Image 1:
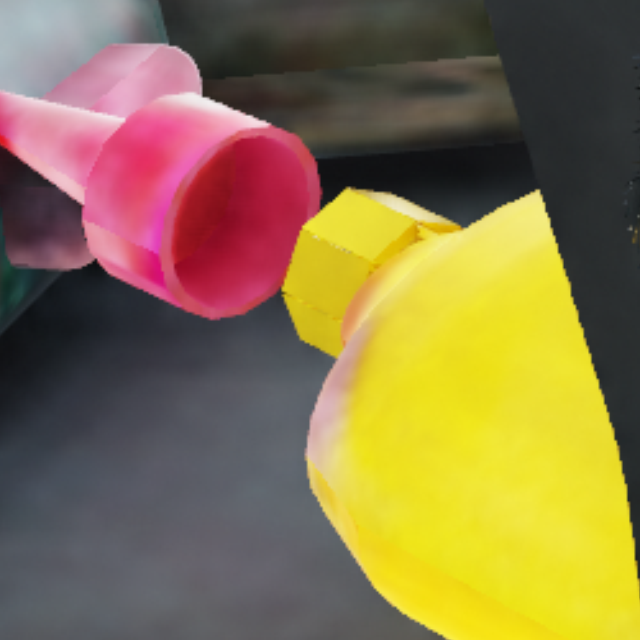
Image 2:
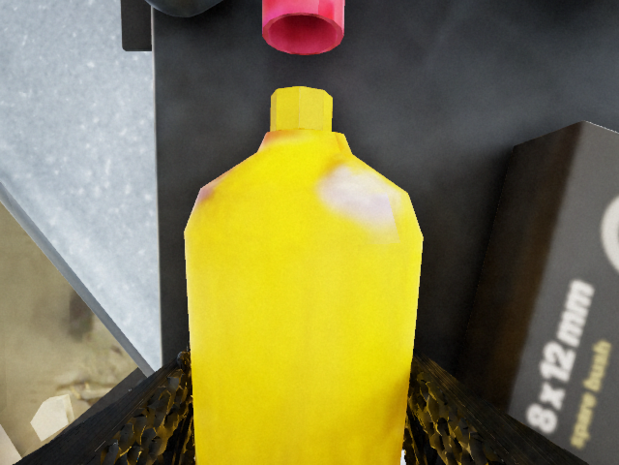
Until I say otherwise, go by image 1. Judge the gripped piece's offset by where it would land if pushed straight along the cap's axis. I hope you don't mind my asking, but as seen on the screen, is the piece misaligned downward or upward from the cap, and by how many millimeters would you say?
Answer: Upward, 0.7 mm

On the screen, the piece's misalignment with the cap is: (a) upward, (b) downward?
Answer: (a) upward

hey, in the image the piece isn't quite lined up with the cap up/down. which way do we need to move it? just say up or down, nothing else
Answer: down
